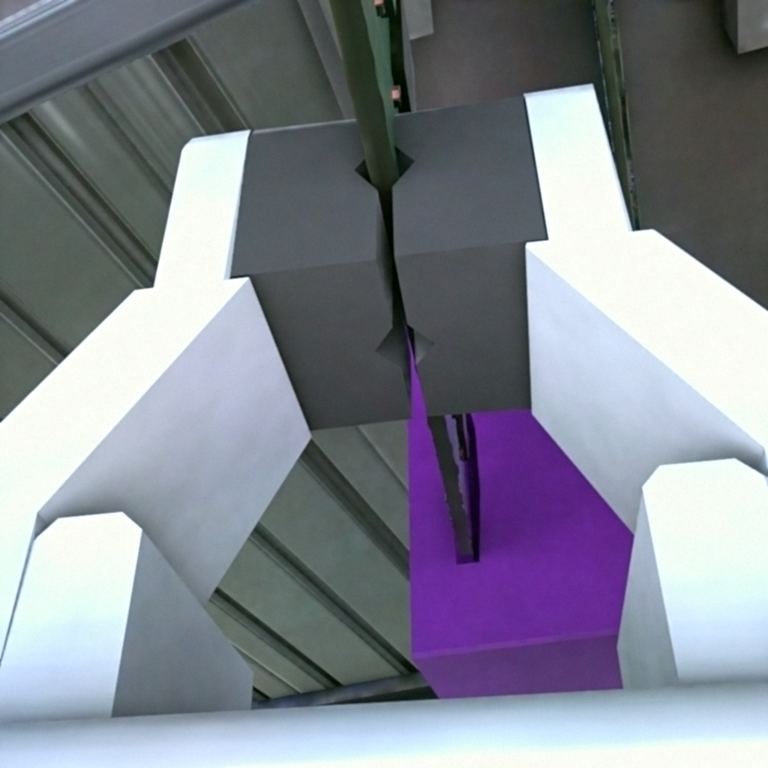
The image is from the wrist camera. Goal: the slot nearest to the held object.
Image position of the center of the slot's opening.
[464, 468]

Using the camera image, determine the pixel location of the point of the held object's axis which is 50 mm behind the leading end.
[420, 249]

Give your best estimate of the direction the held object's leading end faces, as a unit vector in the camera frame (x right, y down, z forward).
[0.15, 0.49, 0.86]

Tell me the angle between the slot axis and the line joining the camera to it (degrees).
36 deg

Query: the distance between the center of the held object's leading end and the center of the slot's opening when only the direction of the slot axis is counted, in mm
4.1 mm

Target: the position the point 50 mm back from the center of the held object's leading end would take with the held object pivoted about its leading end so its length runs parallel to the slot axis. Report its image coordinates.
[350, 201]

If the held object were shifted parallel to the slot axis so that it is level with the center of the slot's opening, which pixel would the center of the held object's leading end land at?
[465, 470]

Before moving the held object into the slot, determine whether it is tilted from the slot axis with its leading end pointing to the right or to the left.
left

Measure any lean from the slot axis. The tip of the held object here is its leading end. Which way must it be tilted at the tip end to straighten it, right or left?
right

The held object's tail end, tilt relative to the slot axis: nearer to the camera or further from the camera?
nearer

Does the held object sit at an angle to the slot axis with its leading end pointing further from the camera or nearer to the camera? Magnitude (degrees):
further, 12 deg

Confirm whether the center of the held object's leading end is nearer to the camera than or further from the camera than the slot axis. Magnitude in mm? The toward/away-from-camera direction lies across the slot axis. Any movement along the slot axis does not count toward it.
nearer, 0.4 mm
